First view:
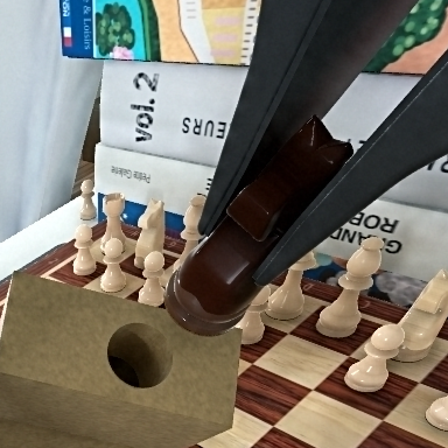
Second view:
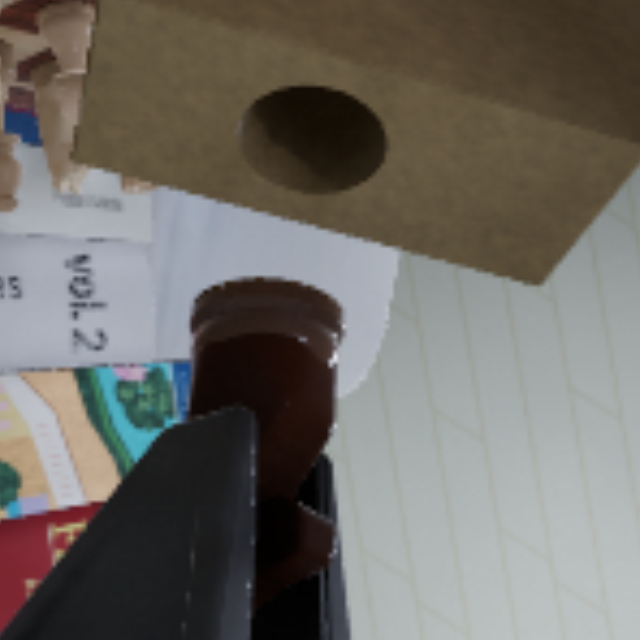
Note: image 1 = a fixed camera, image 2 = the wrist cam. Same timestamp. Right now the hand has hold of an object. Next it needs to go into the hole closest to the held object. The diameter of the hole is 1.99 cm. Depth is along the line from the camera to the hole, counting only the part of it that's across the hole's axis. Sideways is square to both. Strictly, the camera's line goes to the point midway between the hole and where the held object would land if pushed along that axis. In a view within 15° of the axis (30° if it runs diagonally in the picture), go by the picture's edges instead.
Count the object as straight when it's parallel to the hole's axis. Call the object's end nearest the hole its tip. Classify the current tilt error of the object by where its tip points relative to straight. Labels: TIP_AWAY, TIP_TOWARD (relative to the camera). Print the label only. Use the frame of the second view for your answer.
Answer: TIP_TOWARD
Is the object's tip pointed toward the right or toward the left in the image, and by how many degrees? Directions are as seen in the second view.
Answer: Toward the left, 4.7°
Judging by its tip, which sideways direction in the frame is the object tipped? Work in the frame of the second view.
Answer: Left
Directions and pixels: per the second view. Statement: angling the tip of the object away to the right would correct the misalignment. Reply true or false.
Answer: true
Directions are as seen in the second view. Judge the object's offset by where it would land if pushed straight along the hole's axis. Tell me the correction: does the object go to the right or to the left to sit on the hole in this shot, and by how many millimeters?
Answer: To the right, 2.2 millimeters
